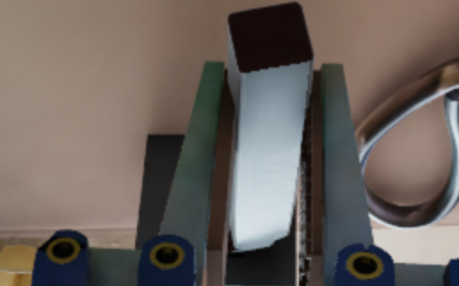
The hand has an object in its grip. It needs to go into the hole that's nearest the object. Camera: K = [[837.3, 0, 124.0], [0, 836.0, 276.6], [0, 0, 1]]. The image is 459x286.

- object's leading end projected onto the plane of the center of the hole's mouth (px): (247, 239)
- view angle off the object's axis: 16 degrees
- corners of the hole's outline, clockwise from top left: (161, 218), (245, 219), (244, 258), (157, 256)

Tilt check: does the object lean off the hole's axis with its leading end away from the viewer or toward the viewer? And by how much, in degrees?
away, 17 degrees
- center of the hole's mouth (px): (202, 237)
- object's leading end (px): (247, 234)

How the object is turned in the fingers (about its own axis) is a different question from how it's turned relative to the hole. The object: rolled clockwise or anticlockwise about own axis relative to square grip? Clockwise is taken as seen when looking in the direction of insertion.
anticlockwise

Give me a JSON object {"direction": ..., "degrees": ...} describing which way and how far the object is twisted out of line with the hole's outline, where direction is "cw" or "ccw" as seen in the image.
{"direction": "ccw", "degrees": 13}

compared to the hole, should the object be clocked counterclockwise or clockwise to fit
clockwise

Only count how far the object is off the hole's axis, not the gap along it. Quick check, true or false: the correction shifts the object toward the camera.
False

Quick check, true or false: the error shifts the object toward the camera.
True
